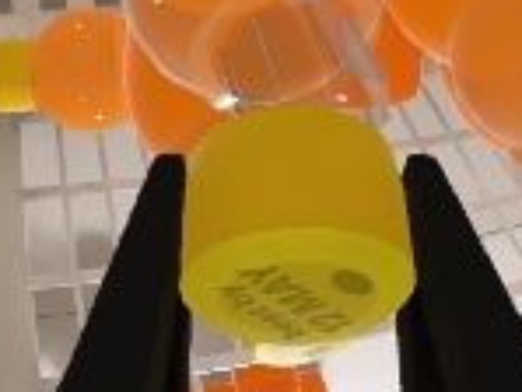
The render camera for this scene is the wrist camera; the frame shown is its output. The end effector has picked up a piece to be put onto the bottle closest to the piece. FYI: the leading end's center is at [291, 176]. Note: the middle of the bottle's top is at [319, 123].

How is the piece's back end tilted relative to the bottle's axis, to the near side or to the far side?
Near side

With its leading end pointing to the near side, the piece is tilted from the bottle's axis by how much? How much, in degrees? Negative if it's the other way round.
-5

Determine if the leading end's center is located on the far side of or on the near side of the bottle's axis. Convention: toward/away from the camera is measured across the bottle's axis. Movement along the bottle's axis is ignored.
Near side

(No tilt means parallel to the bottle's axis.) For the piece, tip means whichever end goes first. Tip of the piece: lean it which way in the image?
Left

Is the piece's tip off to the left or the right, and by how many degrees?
The right, 14°
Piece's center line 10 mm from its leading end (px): [295, 238]
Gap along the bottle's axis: 8 mm
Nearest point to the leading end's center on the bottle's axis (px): [338, 167]
